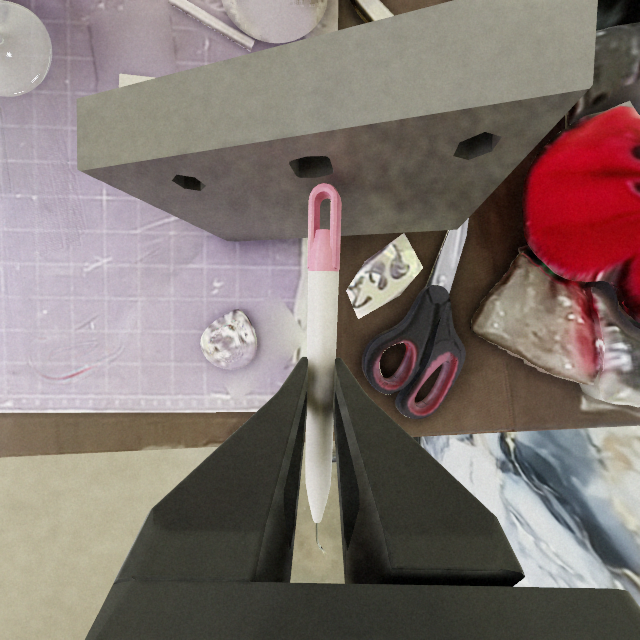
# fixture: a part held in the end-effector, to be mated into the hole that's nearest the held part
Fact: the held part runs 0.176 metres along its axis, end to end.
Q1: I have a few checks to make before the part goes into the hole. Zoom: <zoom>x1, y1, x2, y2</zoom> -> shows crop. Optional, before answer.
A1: <zoom>230, 130, 410, 310</zoom>
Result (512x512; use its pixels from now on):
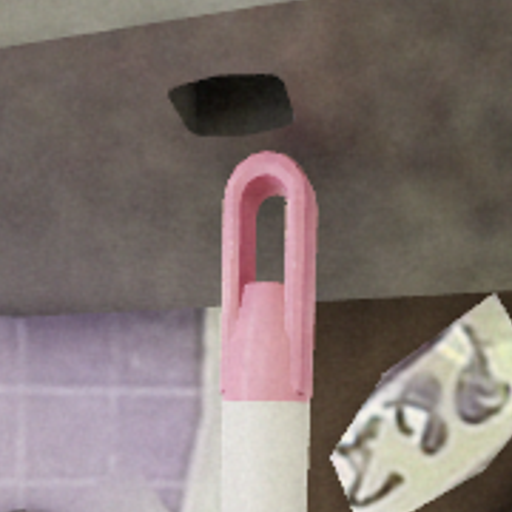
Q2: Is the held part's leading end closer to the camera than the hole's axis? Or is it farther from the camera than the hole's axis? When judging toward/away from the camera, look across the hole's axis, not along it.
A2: Farther
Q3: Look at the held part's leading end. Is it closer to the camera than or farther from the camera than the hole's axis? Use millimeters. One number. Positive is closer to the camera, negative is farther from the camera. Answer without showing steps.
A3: -6
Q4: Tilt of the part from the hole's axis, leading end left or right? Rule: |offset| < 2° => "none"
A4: none
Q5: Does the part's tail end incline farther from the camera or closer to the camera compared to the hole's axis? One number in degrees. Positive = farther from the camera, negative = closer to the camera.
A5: 8.1
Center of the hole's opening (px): [233, 107]
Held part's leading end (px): [272, 158]
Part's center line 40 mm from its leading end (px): [264, 450]
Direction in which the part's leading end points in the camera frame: [0.02, -0.98, -0.17]
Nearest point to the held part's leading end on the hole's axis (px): [232, 132]
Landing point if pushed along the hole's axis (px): [272, 135]
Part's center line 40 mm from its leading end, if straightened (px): [265, 449]
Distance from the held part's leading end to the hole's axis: 8 mm
